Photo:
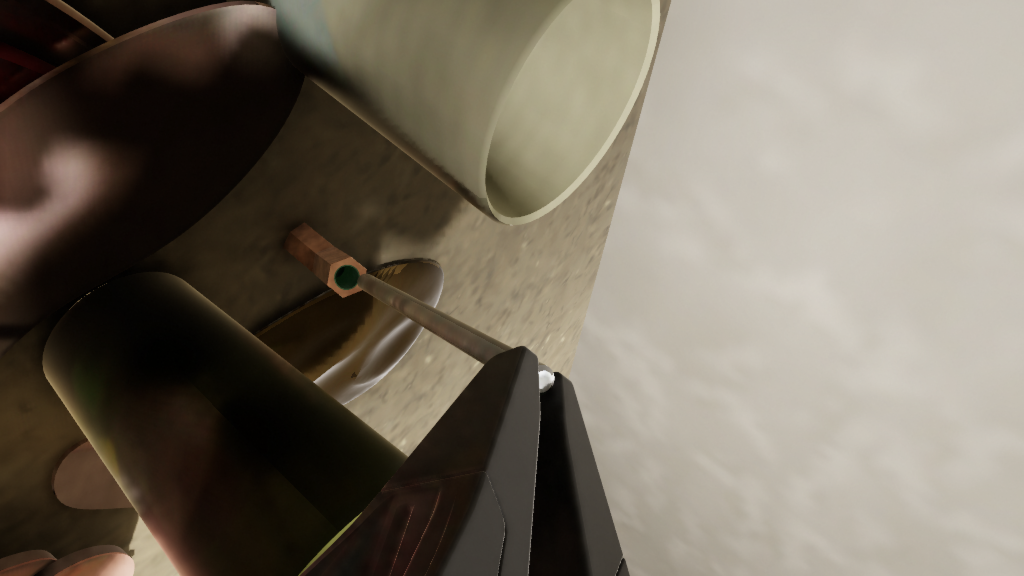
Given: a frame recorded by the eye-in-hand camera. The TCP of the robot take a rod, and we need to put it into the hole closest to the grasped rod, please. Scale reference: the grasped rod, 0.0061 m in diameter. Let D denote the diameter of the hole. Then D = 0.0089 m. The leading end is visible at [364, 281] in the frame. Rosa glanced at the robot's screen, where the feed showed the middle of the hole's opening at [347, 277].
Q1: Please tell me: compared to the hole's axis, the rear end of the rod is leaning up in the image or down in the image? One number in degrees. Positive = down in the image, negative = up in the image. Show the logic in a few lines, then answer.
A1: Leading end at [364, 281]
50 mm back along its center line: [405, 304]
If it were straight, that would be at [403, 308]
The difference has a component of 3.8 px up in the image
At about 3.21 px/mm, that's 3.8 / 3.21 = 1.2 mm
Its rear end leans asin(1.2 / 50) = 1° that way, so its leading end points down in the image
Final answer: -1
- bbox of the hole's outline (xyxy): [335, 265, 358, 288]
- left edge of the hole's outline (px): [335, 278]
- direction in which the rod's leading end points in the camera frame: [-0.44, -0.15, 0.89]
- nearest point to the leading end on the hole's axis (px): [354, 283]
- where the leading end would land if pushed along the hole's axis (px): [356, 275]
